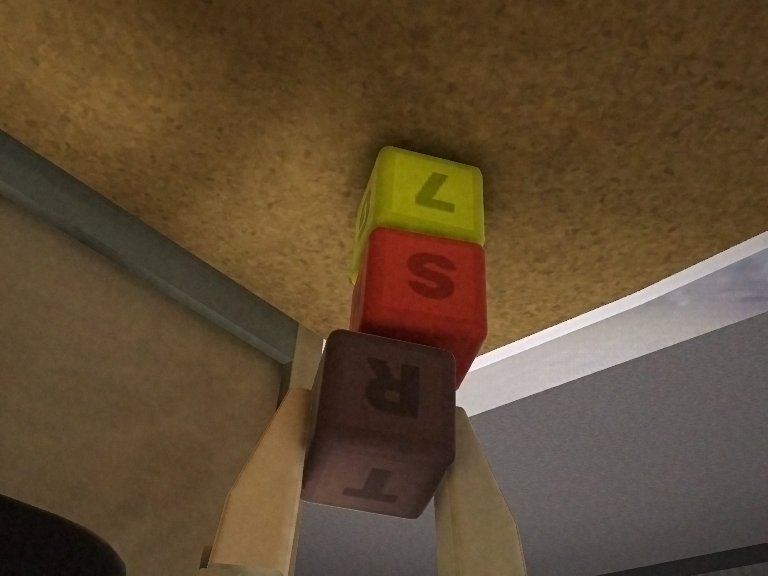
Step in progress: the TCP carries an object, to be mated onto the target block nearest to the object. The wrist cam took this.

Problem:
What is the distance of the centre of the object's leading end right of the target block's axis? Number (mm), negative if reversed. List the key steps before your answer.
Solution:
Leading end at (380, 371), target block at (413, 361)
Gap along the axis ≈ 4.1 mm
Pushed straight on, it lands at (381, 359)
Its miss has a component of 32.5 px left
Scale that way ≈ 3.6 px/mm
Offset = 32.5 / 3.6 = 9.0 mm
Answer: -9.0

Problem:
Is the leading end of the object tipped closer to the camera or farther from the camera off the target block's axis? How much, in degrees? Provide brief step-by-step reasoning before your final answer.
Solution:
Leading end at (380, 371)
30 mm back along its center line: (372, 468)
If it were straight, that would be at (373, 473)
The difference has a component of 4.5 px closer to the camera
At about 1.72 px/mm, that's 4.5 / 1.72 = 2.6 mm
Its tail end leans asin(2.6 / 30) = 5° that way, so its leading end points farther from the camera
Answer: farther, 5°

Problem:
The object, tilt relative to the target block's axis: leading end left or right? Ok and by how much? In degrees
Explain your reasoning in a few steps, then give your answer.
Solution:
Leading end at (380, 371)
30 mm back along its center line: (372, 468)
If it were straight, that would be at (373, 473)
The difference has a component of 1.1 px left
At about 4.0 px/mm, that's 1.1 / 4.0 = 0.3 mm
Its tail end leans asin(0.3 / 30) = 1° that way, so its leading end points right
Answer: right, 1°

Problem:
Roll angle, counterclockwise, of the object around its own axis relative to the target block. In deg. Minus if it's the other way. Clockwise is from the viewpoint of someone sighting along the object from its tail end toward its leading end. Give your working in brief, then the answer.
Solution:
Across its leading end, its midline runs from (321, 360) to (437, 383)
Matched to the target block, that would run from (321, 361) to (438, 381)
So it's rolled about 2° clockwise
Answer: -2

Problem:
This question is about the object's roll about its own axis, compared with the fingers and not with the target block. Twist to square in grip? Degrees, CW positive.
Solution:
-7°

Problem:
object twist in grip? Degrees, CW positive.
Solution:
+7°

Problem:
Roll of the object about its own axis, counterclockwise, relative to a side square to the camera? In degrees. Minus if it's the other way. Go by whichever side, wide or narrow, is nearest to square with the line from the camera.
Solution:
-11
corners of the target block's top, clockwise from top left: (367, 320), (486, 339), (454, 398), (347, 382)
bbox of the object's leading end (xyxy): [311, 322, 455, 414]
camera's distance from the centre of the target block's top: 22.1 cm
